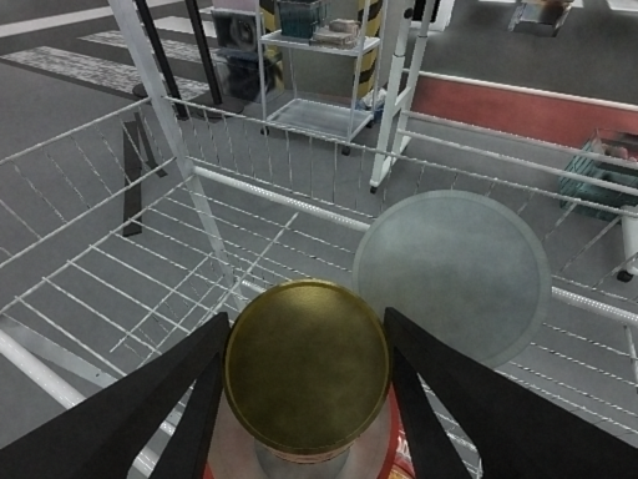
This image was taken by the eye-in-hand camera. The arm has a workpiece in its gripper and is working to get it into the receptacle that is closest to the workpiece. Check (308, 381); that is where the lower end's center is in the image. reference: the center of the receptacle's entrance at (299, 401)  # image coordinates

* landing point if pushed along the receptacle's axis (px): (308, 385)
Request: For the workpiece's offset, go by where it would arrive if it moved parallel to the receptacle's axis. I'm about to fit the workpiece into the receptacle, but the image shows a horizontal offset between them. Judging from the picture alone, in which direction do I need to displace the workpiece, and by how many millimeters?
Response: Left, 4.4 mm.
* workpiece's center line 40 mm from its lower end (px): (307, 349)
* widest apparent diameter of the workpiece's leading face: 145 px
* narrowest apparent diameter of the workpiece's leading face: 131 px
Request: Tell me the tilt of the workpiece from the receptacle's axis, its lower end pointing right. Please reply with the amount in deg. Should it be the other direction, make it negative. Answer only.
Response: -1
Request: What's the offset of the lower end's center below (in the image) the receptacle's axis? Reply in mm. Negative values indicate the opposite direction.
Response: -7.2
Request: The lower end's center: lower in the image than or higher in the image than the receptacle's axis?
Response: higher
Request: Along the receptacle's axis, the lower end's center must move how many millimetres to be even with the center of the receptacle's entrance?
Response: Hard to tell when looking along the axis: roughly 4 to 21 mm. A side view would settle it.
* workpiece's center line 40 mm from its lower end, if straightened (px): (305, 348)
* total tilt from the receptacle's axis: 1°
